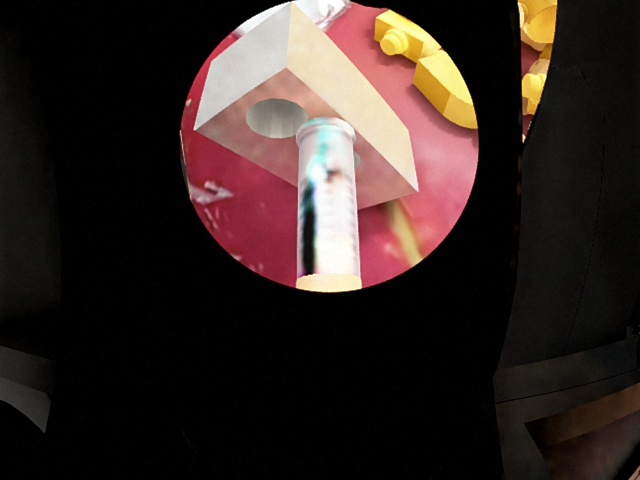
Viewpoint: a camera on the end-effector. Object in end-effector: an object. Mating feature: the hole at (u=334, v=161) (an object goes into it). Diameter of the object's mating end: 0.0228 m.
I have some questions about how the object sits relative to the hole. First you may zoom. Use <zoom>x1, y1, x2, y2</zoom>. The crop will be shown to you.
<zoom>170, 0, 480, 310</zoom>
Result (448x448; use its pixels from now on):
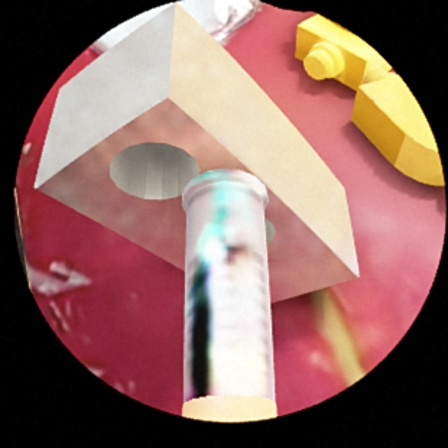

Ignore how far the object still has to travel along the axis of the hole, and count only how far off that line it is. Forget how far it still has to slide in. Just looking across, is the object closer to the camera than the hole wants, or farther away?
closer
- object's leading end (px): (224, 193)
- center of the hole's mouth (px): (237, 233)
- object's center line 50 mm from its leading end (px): (228, 370)
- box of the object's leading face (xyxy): [182, 166, 267, 217]
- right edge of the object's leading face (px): (267, 192)
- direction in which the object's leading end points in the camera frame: [-0.01, -0.94, 0.33]
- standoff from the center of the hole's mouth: 2.3 mm
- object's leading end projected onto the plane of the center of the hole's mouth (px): (224, 187)
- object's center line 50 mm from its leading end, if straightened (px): (229, 370)
